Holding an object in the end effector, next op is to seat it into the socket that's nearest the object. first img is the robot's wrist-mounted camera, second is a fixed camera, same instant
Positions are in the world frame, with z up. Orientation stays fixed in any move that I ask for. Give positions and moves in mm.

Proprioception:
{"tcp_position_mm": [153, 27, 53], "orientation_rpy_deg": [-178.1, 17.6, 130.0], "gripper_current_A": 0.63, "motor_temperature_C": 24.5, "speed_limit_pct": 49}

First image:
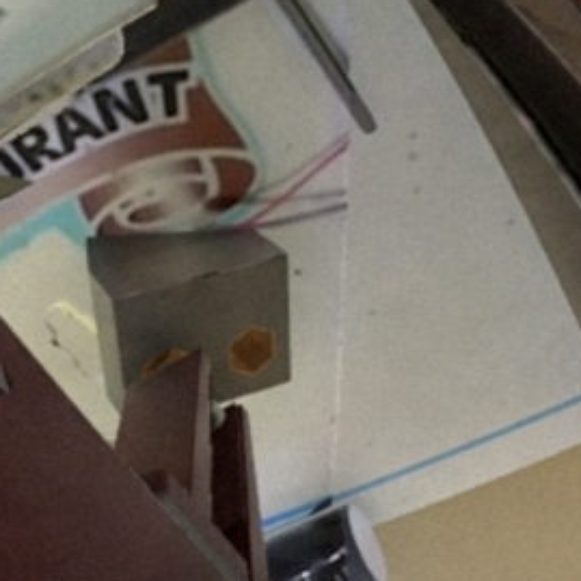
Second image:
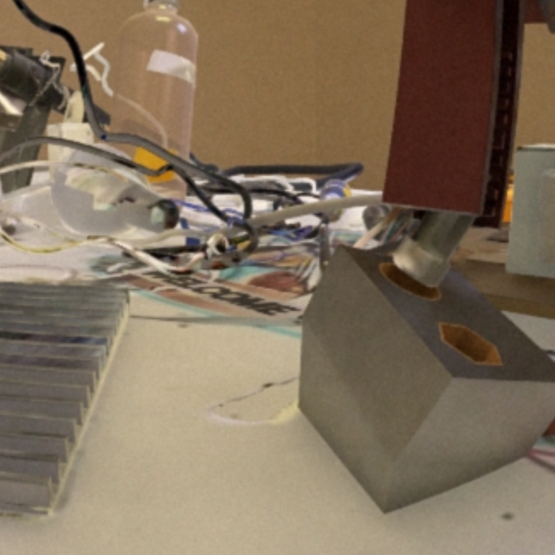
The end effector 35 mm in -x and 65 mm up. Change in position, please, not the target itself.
[-35, 0, 65]
